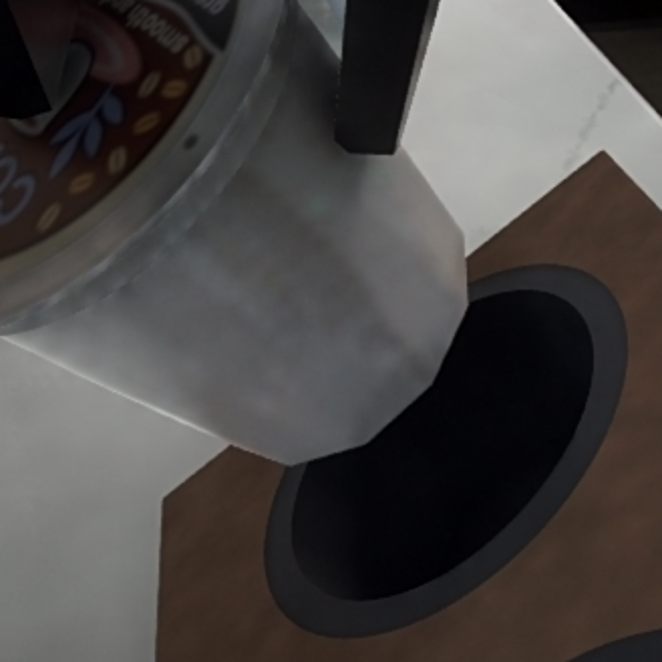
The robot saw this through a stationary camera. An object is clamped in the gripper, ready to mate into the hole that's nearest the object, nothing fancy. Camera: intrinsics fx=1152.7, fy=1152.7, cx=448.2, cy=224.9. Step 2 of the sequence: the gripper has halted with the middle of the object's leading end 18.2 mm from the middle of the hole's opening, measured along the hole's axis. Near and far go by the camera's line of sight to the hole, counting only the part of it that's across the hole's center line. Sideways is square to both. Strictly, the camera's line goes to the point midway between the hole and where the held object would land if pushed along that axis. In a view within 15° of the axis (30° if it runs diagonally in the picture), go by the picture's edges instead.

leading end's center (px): (335, 318)
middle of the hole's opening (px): (434, 431)
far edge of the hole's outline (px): (373, 369)
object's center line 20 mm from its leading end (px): (231, 231)
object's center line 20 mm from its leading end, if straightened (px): (219, 202)
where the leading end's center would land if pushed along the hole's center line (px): (428, 412)
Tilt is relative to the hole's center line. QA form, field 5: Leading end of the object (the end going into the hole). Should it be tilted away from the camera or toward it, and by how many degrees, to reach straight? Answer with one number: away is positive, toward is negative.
-19°
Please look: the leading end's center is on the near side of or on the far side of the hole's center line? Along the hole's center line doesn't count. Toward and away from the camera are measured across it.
far side
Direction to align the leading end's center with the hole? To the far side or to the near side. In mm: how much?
4 mm to the near side
